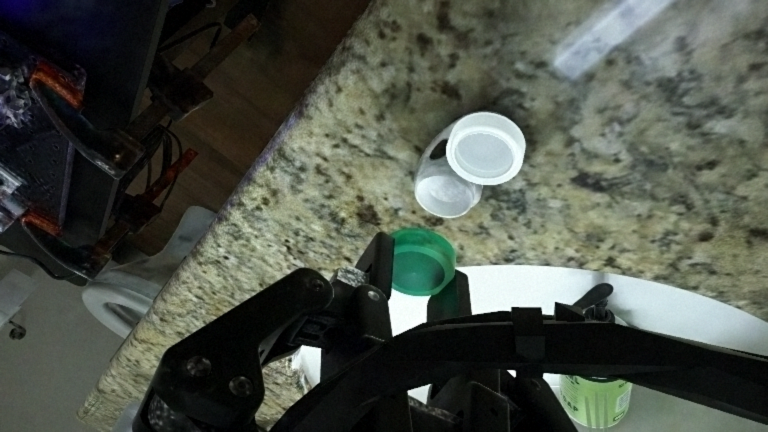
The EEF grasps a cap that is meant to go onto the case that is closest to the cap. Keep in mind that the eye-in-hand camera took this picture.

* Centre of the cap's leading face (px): [417, 255]
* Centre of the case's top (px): [443, 196]
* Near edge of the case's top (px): [450, 175]
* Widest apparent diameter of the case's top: 60 px
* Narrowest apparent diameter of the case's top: 42 px
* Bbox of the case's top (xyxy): [414, 174, 472, 218]
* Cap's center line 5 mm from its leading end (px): [416, 264]
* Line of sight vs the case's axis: 45°
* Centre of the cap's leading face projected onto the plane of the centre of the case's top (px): [439, 192]
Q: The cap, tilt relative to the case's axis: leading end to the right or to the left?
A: Left
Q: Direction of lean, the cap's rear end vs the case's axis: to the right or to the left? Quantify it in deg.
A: Right, 7°
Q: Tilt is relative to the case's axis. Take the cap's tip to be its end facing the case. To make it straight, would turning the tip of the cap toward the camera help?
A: Yes
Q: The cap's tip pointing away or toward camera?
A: away
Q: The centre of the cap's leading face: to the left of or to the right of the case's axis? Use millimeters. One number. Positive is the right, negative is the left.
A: -2.2
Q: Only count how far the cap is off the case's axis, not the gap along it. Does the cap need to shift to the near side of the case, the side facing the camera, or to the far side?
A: far
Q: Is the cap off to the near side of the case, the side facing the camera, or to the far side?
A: near
